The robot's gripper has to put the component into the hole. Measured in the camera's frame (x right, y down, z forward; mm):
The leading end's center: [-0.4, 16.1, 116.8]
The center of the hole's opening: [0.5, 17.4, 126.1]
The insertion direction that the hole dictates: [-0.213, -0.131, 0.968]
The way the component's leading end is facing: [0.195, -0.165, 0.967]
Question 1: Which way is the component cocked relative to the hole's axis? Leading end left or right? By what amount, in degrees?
24 degrees right
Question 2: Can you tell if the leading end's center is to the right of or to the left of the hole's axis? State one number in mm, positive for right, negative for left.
-2.8
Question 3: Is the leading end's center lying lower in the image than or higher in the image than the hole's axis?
Higher
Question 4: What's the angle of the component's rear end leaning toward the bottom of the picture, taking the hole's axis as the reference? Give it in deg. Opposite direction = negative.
+2
